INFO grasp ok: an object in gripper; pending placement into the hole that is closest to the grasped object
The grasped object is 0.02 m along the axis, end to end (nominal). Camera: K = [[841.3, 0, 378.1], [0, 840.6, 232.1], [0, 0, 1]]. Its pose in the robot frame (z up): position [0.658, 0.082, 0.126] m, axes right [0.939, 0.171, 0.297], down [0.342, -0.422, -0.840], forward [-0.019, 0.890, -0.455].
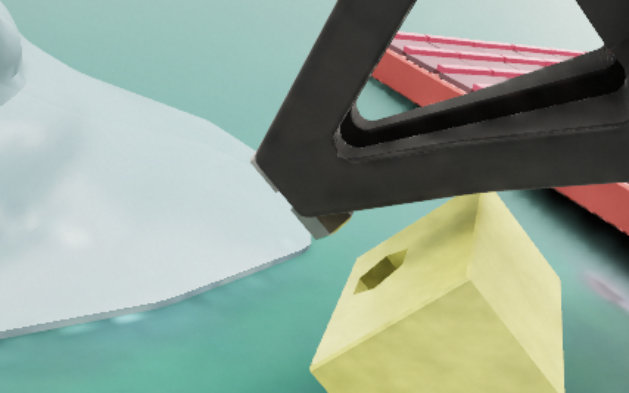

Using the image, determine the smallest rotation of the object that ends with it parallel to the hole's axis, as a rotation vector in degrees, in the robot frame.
[0, 0, -1]
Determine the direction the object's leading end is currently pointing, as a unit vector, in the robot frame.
[0.83, 0.01, -0.56]
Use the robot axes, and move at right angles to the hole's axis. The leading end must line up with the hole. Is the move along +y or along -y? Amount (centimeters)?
-y, 0.2 cm
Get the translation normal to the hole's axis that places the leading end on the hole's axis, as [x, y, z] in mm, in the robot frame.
[1.0, -2.2, 1.4]
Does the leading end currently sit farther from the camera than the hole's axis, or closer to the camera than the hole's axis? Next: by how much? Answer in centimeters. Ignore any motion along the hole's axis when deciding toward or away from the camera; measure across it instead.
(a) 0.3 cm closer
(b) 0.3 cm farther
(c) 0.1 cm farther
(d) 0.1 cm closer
b
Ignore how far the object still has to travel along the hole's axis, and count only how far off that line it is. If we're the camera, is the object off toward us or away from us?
away from us
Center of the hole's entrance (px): [380, 271]
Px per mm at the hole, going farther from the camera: 1.5
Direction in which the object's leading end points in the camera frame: [0.61, 0.75, 0.25]
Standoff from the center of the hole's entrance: 1.1 cm
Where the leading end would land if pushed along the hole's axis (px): [375, 270]
